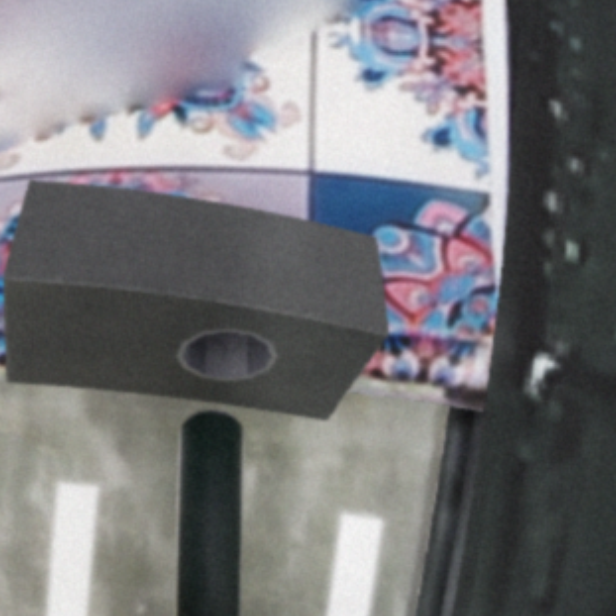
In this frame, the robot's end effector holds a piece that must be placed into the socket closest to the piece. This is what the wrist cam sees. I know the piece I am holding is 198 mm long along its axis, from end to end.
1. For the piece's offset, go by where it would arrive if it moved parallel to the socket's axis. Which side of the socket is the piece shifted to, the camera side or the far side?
The far side, 11 mm.
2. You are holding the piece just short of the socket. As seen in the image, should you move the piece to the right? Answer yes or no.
Yes
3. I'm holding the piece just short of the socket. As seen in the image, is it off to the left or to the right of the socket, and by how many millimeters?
To the left, 3 mm
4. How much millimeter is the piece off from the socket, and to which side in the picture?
3 mm to the left
